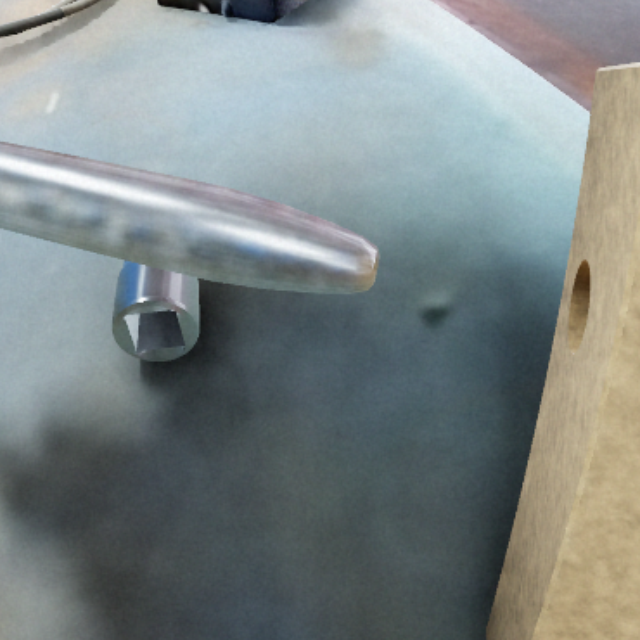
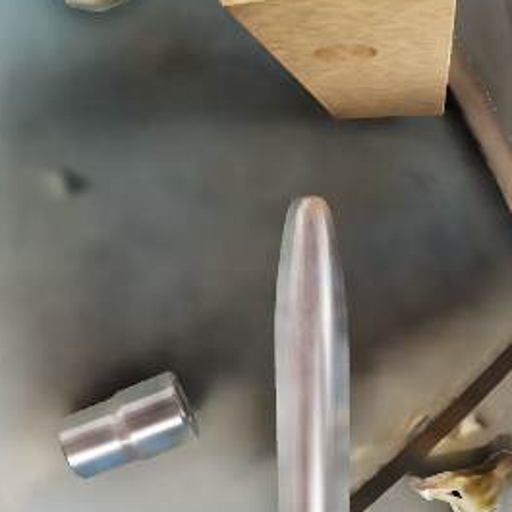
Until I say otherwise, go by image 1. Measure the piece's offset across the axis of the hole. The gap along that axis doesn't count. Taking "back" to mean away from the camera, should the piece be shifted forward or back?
forward

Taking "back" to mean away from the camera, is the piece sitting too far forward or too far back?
too far back

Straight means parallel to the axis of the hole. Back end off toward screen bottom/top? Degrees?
Toward screen top, 5°

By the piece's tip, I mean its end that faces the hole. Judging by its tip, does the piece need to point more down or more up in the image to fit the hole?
up

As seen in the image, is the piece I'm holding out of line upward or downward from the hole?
upward

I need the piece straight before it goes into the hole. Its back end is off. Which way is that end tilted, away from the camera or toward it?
Toward the camera.

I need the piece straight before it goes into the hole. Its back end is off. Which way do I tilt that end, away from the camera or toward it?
Away from the camera.

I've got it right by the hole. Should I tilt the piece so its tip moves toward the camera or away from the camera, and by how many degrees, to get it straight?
Tip toward the camera, 2°
